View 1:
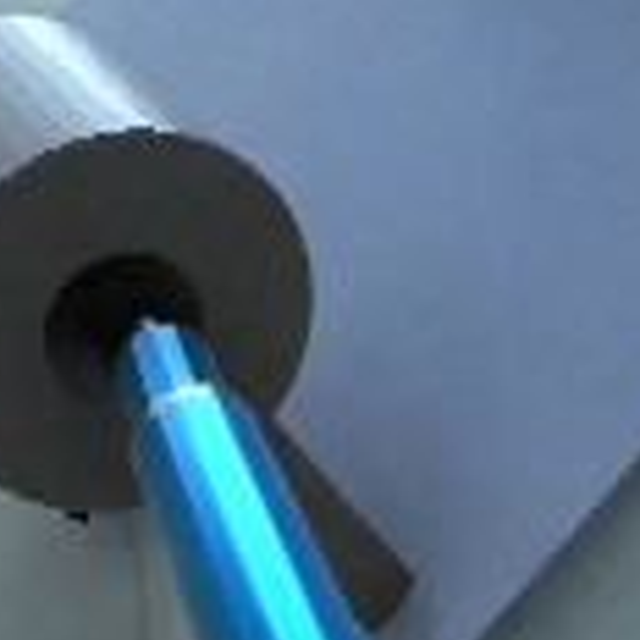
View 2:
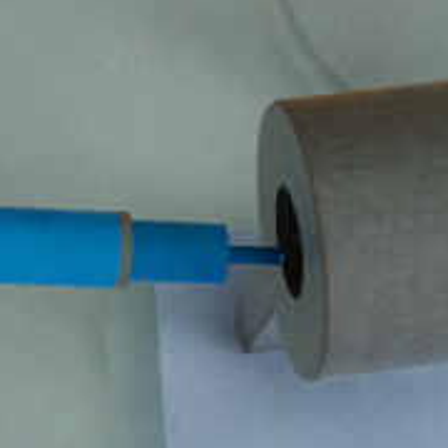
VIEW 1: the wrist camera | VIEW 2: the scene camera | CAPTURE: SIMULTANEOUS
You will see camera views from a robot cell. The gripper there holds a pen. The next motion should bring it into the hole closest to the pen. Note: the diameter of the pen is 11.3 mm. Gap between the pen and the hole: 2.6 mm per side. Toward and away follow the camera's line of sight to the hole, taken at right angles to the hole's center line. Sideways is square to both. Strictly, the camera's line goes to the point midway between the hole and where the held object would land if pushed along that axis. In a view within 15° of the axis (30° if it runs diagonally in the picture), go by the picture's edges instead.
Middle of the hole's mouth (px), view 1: (124, 331)
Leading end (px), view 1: (146, 324)
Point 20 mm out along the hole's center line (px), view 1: (197, 418)
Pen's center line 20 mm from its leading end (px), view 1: (186, 424)
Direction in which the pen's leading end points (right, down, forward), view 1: [-0.28, -0.26, 0.92]
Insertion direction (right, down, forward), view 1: [-0.43, -0.21, 0.88]
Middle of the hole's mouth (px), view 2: (289, 241)
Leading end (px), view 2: (285, 257)
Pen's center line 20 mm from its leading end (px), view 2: (148, 251)
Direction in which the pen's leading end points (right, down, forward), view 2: [0.99, 0.04, 0.16]
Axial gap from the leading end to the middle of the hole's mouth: 1 mm
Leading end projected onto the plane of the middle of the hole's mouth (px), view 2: (290, 256)
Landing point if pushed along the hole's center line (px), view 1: (143, 321)

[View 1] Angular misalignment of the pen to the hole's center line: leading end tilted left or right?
Right

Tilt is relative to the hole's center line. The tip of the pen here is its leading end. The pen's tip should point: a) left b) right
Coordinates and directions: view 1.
a

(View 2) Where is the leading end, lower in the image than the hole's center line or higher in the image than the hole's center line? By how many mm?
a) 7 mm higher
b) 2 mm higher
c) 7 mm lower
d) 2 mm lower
d

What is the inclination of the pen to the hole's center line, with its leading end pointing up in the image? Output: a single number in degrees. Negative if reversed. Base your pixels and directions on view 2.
-9
